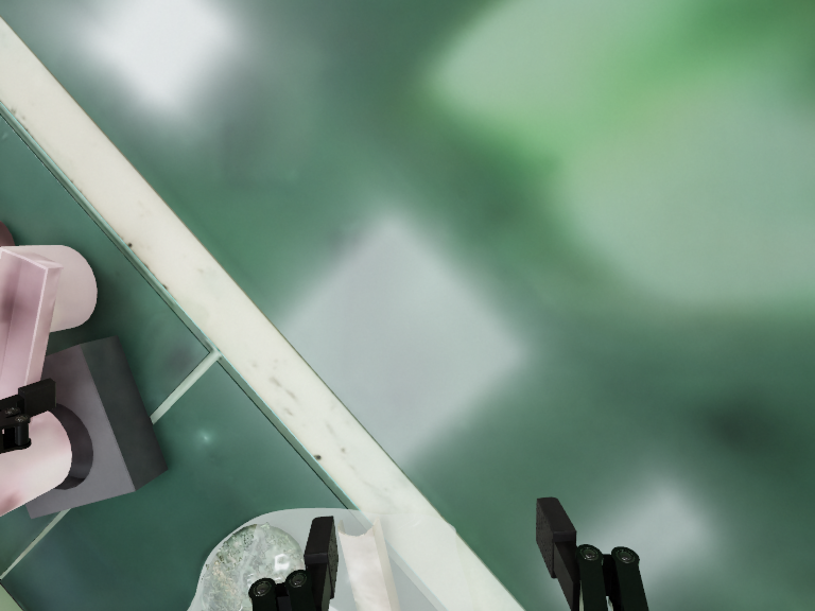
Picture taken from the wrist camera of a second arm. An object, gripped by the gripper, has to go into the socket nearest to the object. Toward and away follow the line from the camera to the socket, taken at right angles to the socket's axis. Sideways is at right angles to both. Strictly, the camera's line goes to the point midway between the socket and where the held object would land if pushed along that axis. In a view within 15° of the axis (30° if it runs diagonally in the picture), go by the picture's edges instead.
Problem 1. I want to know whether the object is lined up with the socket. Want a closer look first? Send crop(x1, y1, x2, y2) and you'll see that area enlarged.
crop(0, 300, 180, 480)
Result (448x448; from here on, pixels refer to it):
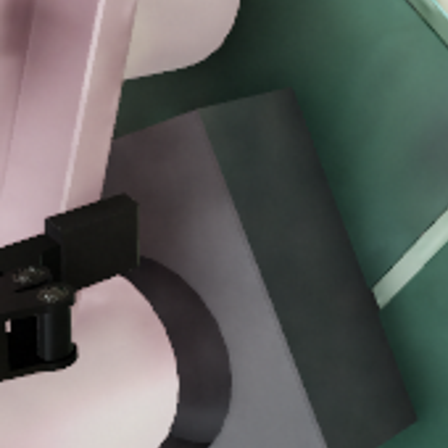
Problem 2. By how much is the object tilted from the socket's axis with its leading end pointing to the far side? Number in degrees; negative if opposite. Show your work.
Leading end at [87, 365]
20 mm back along its center line: [10, 397]
If it were straight, that would be at [11, 397]
The difference has a component of 1.4 px to the far side
At about 2.99 px/mm, that's 1.4 / 2.99 = 0.5 mm
Its back end leans asin(0.5 / 20) = 1° that way, so its leading end points to the near side
Final answer: -1
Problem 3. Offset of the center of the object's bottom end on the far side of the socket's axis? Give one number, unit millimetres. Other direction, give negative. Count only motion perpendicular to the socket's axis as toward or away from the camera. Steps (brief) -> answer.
Leading end at [87, 365], socket at [134, 362]
Gap along the axis ≈ 8.4 mm
Pushed straight in, it lands at [116, 352]
Its miss has a component of 11.7 px to the far side
Scale that way ≈ 2.83 px/mm
Offset = 11.7 / 2.83 = 4.1 mm
Final answer: 4.1
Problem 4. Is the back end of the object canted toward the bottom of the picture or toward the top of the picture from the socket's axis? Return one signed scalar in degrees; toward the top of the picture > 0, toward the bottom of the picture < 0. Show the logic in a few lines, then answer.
Leading end at [87, 365]
20 mm back along its center line: [10, 397]
If it were straight, that would be at [11, 397]
The difference has a component of 1.1 px toward the top of the picture
At about 3.93 px/mm, that's 1.1 / 3.93 = 0.3 mm
Its back end leans asin(0.3 / 20) = 1° that way, so its leading end points toward the bottom of the picture
Final answer: 1
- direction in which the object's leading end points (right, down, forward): [0.23, -0.12, 0.97]
